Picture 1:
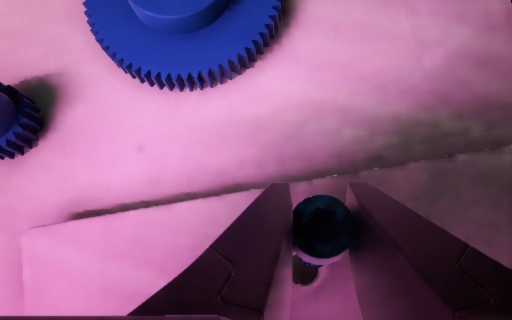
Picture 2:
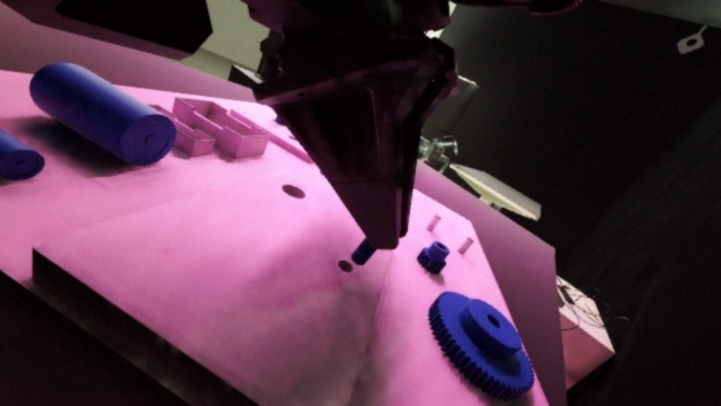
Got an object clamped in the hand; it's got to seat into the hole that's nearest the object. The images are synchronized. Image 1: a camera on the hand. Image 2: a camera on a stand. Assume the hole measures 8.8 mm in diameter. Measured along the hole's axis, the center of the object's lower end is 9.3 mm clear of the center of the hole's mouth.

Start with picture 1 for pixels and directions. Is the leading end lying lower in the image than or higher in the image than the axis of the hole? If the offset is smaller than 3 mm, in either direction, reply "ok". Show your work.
Leading end at (314, 251), hole at (303, 267)
Gap along the axis ≈ 9.3 mm
Pushed straight in, it lands at (312, 252)
Its miss has a component of 15.1 px up in the image
Scale that way ≈ 3.92 px/mm
Offset = 15.1 / 3.92 = 3.9 mm
Answer: higher
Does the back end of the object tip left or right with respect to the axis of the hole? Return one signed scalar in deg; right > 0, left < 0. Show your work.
Leading end at (314, 251)
20 mm back along its center line: (319, 234)
If it were straight, that would be at (317, 247)
The difference has a component of 2.2 px right
At about 4.88 px/mm, that's 2.2 / 4.88 = 0.5 mm
Its back end leans asin(0.5 / 20) = 1° that way, so its leading end points left
Answer: 1
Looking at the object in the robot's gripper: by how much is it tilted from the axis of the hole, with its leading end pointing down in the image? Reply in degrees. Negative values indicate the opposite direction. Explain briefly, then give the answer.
Leading end at (314, 251)
20 mm back along its center line: (319, 234)
If it were straight, that would be at (317, 247)
The difference has a component of 12.8 px up in the image
At about 4.9 px/mm, that's 12.8 / 4.9 = 2.6 mm
Its back end leans asin(2.6 / 20) = 7° that way, so its leading end points down in the image
Answer: 7
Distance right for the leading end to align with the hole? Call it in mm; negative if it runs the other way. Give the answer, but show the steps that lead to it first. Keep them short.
Leading end at (314, 251), hole at (303, 267)
Gap along the axis ≈ 9.3 mm
Pushed straight in, it lands at (312, 252)
Its miss has a component of 9.7 px right
Scale that way ≈ 3.87 px/mm
Offset = 9.7 / 3.87 = 2.5 mm
Answer: -2.5
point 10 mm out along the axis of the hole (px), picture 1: (304, 267)
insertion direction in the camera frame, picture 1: [0.07, 0.21, 0.97]
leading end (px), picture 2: (357, 259)
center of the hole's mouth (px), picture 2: (345, 266)
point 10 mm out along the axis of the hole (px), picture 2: (354, 252)
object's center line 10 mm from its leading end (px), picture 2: (368, 246)
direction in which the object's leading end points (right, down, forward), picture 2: [-0.55, 0.73, 0.41]
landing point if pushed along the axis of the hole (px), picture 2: (349, 272)
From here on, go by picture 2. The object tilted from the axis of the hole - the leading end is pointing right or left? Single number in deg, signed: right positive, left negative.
-7
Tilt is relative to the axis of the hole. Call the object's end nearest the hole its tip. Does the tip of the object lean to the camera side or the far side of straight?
It leans to the far side, by 2°.
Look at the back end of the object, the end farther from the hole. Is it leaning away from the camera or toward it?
Toward it
